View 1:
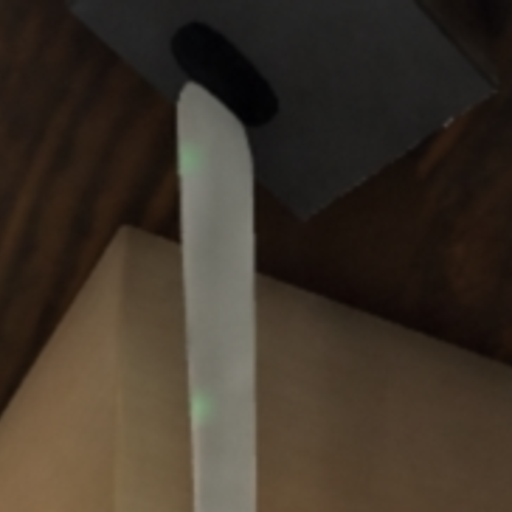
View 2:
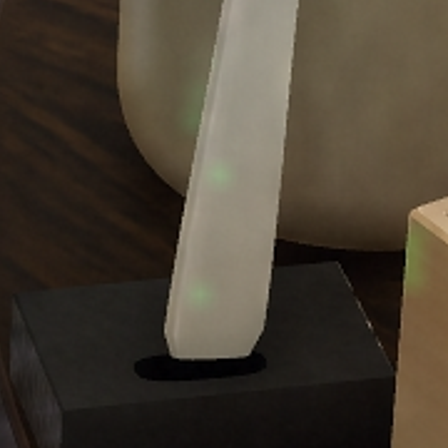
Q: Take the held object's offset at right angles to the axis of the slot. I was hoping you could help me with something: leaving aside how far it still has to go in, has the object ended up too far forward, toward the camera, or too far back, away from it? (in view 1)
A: back

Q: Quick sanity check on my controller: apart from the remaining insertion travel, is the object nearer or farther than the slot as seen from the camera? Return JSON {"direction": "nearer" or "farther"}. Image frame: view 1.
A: {"direction": "farther"}

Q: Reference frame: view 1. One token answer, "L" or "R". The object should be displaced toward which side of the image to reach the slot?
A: R

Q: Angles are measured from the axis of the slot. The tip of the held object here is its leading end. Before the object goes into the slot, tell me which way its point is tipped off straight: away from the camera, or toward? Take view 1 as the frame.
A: Toward
